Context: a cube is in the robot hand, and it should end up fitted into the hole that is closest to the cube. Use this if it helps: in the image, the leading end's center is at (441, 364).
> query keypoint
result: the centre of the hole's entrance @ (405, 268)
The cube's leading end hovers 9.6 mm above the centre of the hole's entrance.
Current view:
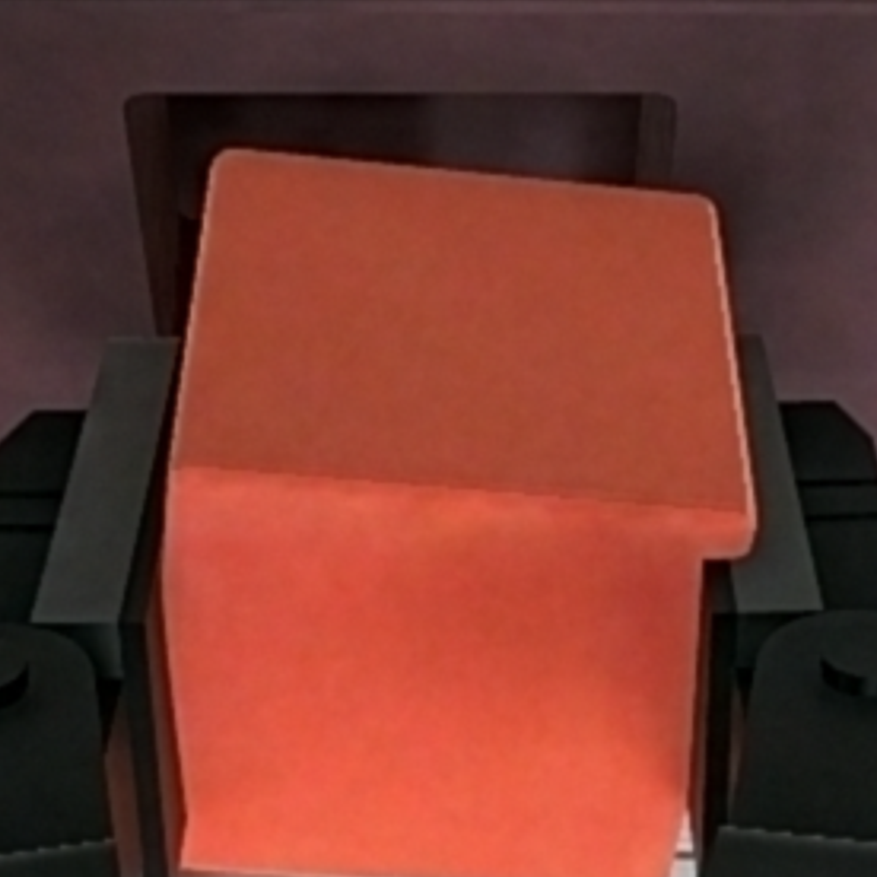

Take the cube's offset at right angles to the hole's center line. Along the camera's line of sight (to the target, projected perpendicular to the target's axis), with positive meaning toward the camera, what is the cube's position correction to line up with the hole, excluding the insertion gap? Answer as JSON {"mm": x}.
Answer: {"mm": -0.6}

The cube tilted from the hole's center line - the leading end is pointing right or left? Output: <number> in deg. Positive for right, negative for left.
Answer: 1

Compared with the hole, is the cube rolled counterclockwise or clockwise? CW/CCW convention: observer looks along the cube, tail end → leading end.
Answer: Clockwise

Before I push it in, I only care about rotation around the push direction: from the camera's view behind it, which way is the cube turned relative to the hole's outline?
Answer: Clockwise

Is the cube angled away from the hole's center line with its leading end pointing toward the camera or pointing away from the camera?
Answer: Away

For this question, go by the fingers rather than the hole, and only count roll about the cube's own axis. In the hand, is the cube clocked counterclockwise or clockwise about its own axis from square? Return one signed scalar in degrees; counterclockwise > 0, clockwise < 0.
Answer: -7

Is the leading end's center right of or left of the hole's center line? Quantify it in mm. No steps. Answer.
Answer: Right, 2.7 mm

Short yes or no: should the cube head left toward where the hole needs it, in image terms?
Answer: Yes

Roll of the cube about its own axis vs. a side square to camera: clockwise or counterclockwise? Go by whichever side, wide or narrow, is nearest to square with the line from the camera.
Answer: Clockwise

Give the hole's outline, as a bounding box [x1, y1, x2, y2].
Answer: [120, 92, 680, 419]

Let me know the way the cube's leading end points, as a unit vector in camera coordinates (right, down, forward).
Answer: [-0.05, -0.62, 0.78]

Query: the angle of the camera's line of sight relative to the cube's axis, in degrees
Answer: 38°

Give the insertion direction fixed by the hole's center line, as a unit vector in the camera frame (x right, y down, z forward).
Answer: [-0.05, -0.81, 0.59]

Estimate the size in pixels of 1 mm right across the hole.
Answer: 13.2

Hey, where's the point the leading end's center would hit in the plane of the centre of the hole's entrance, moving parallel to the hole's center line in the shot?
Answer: (440, 263)
